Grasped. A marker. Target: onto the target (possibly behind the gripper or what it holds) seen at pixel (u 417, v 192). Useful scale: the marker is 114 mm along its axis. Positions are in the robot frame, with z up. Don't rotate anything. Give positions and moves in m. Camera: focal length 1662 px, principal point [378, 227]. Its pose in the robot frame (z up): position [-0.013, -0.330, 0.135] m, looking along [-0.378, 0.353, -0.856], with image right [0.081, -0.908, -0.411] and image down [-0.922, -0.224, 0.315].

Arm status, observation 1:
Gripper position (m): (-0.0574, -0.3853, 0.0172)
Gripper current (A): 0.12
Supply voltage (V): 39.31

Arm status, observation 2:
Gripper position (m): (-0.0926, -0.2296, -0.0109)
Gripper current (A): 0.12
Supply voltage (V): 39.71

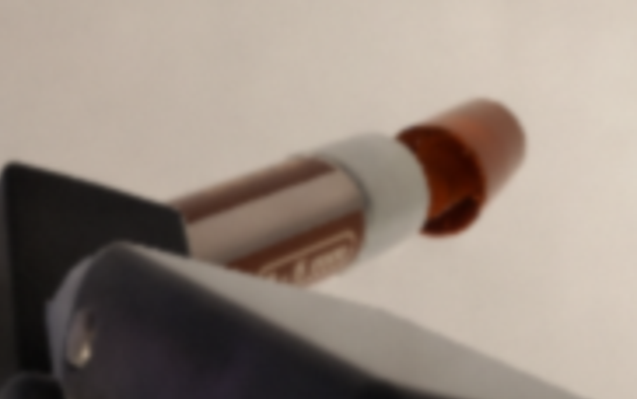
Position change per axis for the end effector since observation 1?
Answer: (-0.0352, 0.1557, -0.0281)
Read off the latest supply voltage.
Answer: 39.71 V
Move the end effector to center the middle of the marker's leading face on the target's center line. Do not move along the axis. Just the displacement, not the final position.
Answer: (-0.0028, -0.0024, 0.0000)
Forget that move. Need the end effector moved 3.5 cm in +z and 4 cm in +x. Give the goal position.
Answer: (-0.0526, -0.2296, 0.0241)
